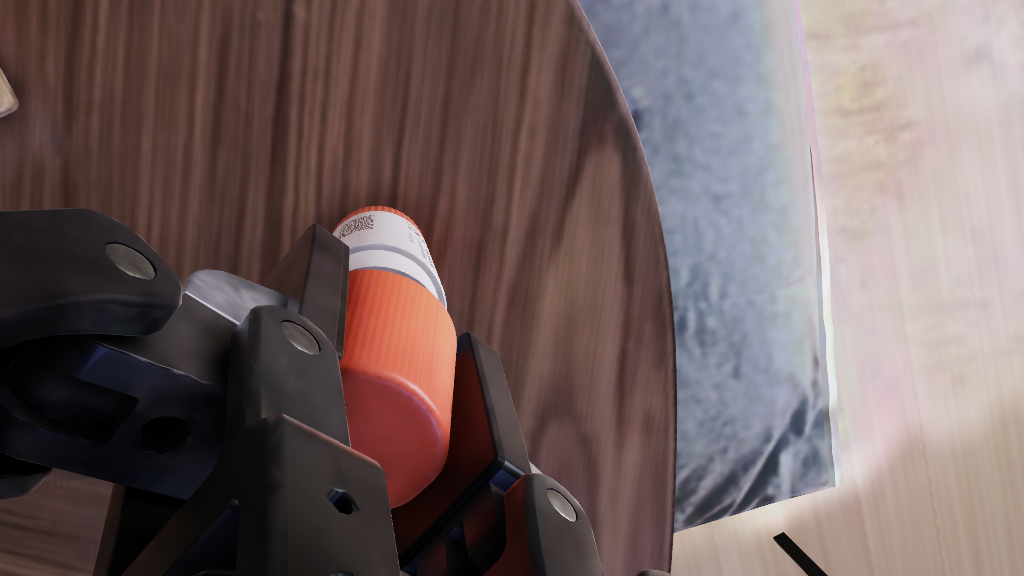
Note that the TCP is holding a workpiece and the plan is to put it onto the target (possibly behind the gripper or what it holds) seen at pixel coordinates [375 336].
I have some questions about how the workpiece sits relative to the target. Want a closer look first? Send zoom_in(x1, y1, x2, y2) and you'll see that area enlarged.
zoom_in(220, 200, 500, 480)
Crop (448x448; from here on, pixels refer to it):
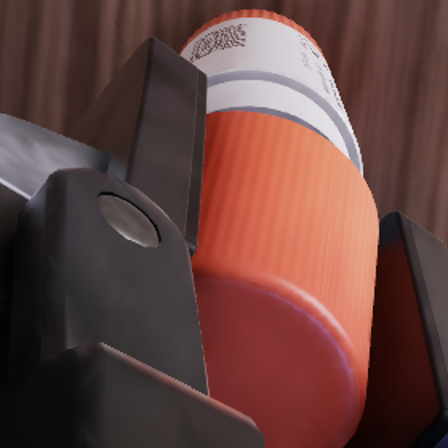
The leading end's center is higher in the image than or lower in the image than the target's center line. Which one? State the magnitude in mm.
0.6 mm higher
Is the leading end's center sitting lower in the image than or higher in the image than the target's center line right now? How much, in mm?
0.6 mm higher
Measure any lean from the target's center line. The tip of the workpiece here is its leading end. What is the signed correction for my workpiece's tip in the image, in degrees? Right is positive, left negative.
-7°
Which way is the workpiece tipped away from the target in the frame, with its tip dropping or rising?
rising
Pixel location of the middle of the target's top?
(248, 218)
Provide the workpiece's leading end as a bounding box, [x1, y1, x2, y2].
[110, 109, 378, 331]
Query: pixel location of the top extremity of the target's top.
(245, 104)
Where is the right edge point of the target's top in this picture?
(363, 214)
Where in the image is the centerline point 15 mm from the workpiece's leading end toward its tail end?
(225, 318)
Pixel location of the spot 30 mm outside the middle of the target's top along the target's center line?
(246, 300)
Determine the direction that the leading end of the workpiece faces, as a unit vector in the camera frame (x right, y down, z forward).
[-0.02, -0.51, 0.86]
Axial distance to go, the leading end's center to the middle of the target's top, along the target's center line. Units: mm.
Unclear from nearly end-on: about 1 to 17 mm. A look from the side would settle it.
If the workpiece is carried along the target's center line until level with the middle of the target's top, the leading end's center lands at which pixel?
(245, 213)
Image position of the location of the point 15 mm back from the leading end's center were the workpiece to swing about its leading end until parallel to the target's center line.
(243, 265)
